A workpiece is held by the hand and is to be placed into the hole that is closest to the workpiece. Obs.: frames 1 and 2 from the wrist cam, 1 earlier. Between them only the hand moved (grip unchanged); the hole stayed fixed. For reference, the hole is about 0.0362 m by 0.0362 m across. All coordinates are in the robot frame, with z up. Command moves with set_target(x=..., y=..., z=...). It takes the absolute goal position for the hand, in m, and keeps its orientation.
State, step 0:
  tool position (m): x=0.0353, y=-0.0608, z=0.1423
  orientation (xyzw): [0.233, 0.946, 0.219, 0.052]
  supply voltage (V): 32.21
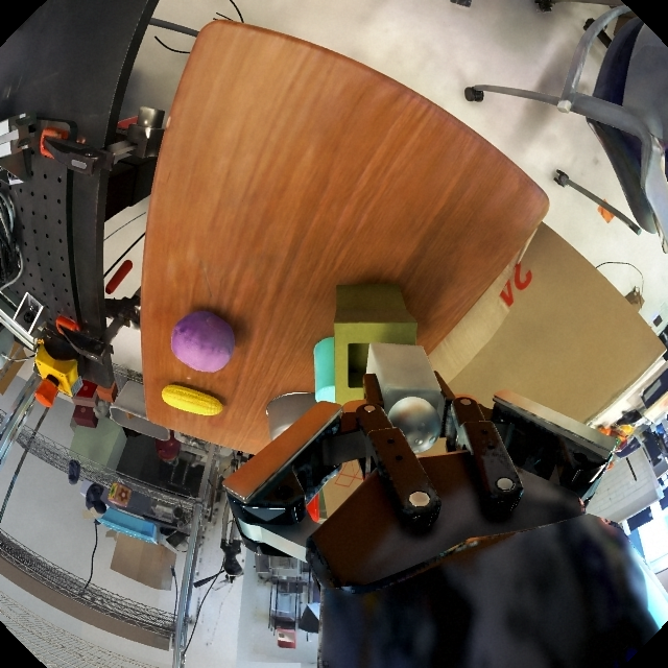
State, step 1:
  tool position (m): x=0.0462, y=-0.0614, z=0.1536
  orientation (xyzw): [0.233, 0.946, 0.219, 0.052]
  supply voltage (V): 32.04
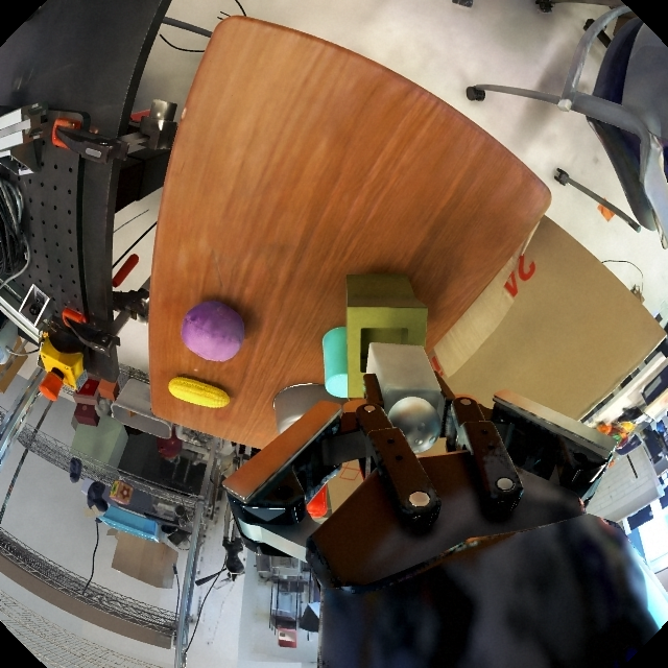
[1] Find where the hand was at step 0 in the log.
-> x=0.0353, y=-0.0608, z=0.1423

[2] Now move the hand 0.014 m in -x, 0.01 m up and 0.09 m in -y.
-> set_target(x=0.0322, y=-0.1514, z=0.1636)
